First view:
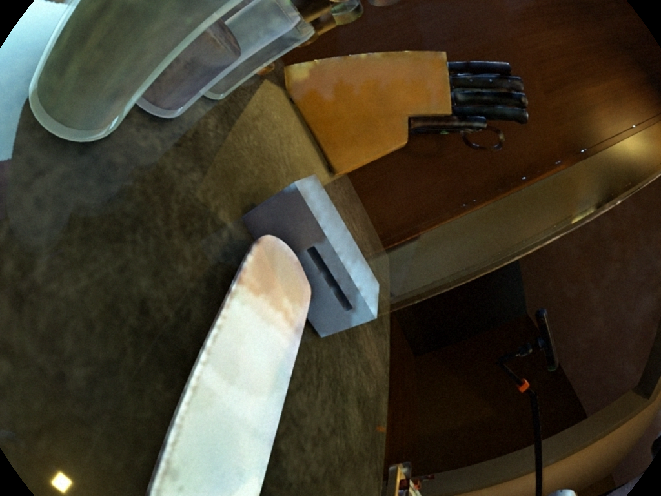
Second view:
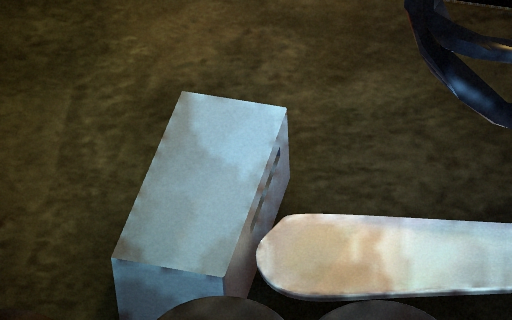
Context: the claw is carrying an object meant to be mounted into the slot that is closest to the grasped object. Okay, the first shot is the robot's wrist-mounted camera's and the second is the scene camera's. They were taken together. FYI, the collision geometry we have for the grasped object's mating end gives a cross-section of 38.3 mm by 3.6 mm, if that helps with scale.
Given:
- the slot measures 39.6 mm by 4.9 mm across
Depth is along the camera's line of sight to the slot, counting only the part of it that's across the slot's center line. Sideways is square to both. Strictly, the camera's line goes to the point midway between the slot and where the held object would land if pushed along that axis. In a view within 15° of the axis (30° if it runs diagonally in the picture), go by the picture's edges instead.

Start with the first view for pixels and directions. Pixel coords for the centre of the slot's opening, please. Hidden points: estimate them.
(330, 280)
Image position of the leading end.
(291, 254)
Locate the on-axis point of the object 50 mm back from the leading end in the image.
(263, 323)
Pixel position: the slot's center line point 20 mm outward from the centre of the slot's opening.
(321, 301)
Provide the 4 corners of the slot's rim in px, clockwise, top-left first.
(306, 249), (314, 245), (353, 308), (345, 311)
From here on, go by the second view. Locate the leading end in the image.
(256, 255)
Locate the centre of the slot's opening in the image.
(265, 190)
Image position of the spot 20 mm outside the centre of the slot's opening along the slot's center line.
(321, 199)
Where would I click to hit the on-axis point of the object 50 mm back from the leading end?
(402, 257)
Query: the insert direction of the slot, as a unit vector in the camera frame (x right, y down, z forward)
[-0.96, -0.16, 0.21]
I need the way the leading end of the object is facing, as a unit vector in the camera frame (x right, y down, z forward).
[-0.99, -0.01, 0.15]
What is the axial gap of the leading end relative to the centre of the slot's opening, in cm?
0.22 cm
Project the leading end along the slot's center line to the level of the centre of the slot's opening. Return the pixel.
(250, 254)
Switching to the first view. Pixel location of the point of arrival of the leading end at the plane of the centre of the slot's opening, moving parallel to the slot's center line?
(293, 252)
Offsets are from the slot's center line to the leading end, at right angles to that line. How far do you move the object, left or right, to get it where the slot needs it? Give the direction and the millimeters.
23.5 mm right
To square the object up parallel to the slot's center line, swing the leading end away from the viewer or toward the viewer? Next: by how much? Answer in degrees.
away, 2 degrees
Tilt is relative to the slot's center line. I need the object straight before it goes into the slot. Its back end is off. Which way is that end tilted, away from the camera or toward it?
Away from the camera.
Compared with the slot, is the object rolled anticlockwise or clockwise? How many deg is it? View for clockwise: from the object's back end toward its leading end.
clockwise, 1 degree
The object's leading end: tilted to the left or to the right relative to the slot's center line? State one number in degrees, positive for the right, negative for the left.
-9
